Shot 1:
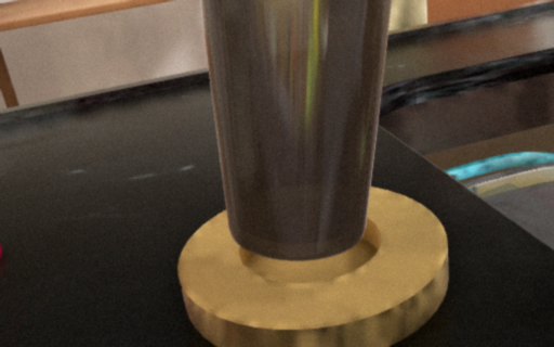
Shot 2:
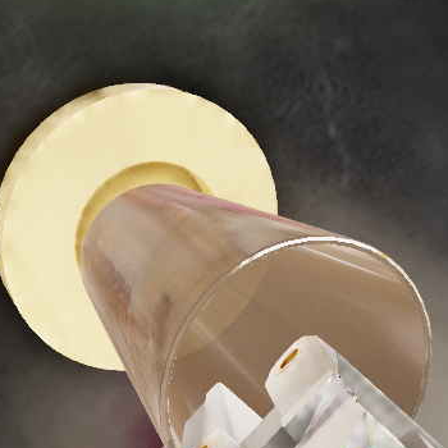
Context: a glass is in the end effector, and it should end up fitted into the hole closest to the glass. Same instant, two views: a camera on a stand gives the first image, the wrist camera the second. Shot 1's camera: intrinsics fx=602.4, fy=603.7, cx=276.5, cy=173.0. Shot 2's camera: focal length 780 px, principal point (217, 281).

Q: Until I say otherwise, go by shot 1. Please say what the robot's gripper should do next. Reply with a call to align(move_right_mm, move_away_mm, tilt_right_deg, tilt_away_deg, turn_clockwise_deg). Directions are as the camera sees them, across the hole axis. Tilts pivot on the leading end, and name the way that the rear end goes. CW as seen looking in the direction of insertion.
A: align(4.0, -3.5, -7, -1, 0)
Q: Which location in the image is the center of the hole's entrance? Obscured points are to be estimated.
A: (309, 241)
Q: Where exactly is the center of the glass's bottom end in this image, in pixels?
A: (296, 228)
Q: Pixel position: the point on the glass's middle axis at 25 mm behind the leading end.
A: (296, 167)
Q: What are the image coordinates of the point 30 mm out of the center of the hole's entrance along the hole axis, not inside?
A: (299, 169)
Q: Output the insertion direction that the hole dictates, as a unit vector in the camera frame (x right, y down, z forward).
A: [0.14, 0.90, 0.40]
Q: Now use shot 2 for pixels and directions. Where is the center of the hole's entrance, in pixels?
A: (151, 238)
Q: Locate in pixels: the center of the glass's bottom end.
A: (153, 257)
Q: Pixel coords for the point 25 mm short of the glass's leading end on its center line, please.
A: (177, 276)
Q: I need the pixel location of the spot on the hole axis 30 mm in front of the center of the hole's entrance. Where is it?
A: (186, 267)
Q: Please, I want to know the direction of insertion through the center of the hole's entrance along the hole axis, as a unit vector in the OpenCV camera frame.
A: [-0.44, -0.35, 0.83]
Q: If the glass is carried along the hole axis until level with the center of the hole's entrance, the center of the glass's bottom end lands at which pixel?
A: (149, 253)
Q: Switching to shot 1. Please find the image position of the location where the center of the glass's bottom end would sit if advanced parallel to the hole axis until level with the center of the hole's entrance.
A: (298, 238)
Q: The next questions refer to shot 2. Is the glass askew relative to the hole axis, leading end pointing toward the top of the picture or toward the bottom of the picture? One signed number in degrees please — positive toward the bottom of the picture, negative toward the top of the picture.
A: +5
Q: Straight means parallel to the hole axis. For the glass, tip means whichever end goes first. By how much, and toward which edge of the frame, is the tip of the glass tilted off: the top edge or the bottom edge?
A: 5° toward the bottom edge
